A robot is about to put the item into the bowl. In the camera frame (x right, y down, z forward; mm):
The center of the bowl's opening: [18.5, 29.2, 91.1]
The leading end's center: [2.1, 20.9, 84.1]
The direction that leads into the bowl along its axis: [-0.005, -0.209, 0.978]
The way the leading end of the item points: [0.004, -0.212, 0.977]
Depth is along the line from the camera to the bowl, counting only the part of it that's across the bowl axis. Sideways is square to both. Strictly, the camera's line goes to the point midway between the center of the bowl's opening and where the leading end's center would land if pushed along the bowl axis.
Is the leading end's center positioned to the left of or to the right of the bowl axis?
left
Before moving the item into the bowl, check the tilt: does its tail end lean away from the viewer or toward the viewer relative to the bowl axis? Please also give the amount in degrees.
away, 0.1°
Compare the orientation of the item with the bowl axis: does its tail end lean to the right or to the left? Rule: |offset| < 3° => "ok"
ok
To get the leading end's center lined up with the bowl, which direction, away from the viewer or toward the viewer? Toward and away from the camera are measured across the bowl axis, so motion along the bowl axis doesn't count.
away
